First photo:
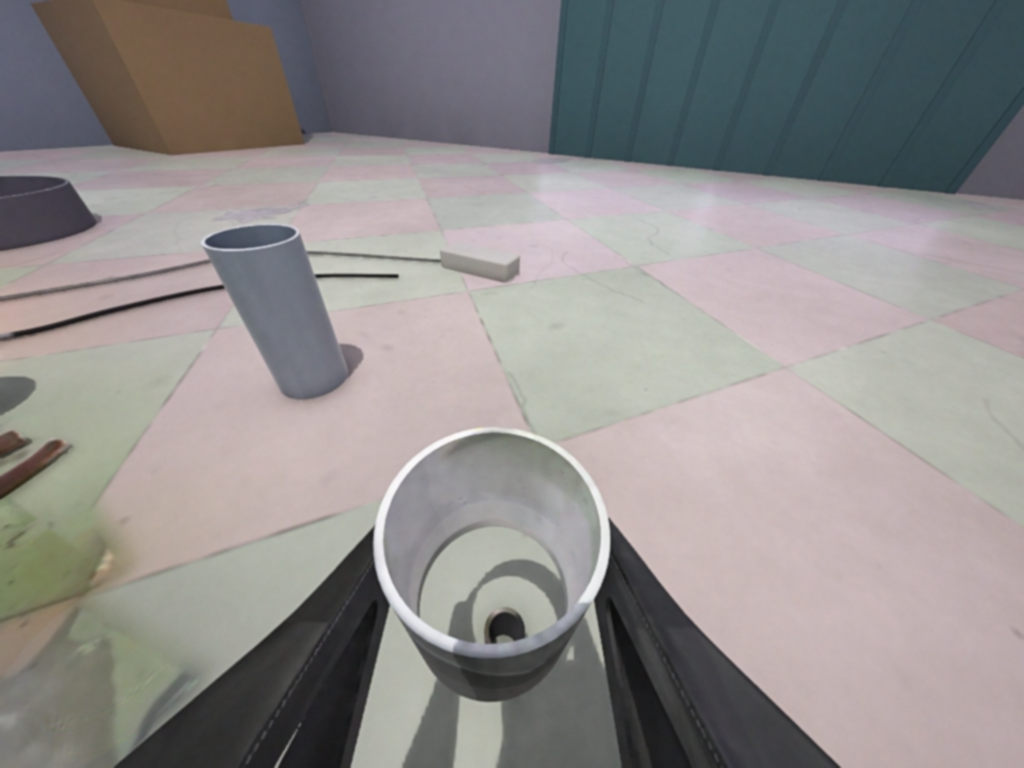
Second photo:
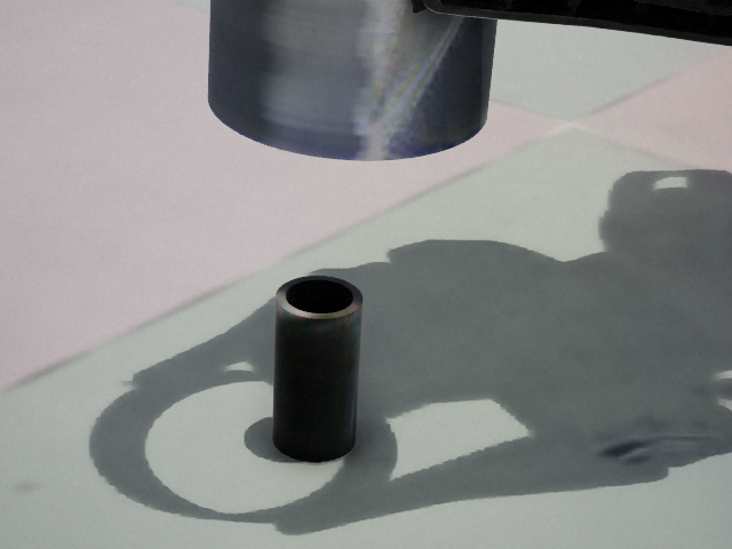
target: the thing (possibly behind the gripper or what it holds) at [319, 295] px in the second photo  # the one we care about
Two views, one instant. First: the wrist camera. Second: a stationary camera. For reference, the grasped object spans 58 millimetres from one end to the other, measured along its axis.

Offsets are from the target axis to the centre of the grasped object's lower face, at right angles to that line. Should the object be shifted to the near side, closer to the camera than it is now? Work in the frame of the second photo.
No
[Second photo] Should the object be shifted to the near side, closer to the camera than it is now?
No
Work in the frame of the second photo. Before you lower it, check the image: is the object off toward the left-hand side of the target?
No
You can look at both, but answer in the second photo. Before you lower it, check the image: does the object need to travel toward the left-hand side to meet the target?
Yes
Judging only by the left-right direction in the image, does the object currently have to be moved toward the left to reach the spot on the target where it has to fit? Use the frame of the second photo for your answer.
Yes
